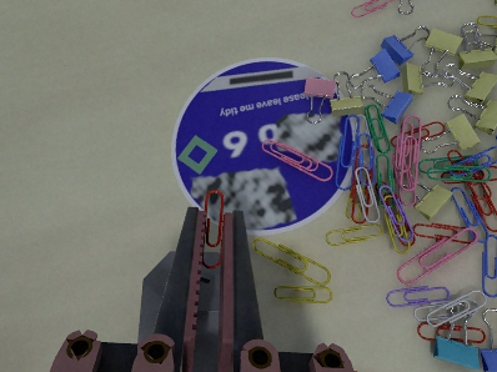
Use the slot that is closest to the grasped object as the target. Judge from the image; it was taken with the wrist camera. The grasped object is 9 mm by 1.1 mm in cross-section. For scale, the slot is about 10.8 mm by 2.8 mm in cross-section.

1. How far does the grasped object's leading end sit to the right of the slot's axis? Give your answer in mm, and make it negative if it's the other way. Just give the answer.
4.6
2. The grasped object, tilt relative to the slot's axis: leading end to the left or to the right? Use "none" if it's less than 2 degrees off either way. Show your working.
Leading end at (210, 268)
30 mm back along its center line: (216, 198)
If it were straight, that would be at (220, 203)
The difference has a component of 4.6 px to the left
At about 2.55 px/mm, that's 4.6 / 2.55 = 1.8 mm
Its rear end leans asin(1.8 / 30) = 3° that way, so its leading end points to the right
Final answer: right
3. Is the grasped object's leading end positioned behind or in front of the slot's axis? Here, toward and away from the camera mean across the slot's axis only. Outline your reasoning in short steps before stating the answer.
Leading end at (210, 268), slot at (198, 278)
Gap along the axis ≈ 14.0 mm
Pushed straight in, it lands at (206, 296)
Its miss has a component of 17.2 px toward the viewer
Scale that way ≈ 1.5 px/mm
Offset = 17.2 / 1.5 = 11.5 mm
Final answer: in front
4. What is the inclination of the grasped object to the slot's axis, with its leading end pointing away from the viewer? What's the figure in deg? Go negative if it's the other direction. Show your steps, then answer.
If it were straight, the grasped object would be seen about 54° from end-on
It's seen about 64° from end-on
Its rear end leans 64 - 54 = 10° away from the viewer, so its leading end points toward the viewer
Final answer: -10
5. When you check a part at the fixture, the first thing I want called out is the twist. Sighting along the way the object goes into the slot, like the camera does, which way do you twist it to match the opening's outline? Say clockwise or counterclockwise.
clockwise
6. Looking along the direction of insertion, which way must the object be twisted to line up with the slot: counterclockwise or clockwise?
clockwise
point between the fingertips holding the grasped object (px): (213, 232)
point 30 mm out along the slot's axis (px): (206, 219)
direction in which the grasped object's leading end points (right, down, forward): [-0.09, 0.98, 0.17]
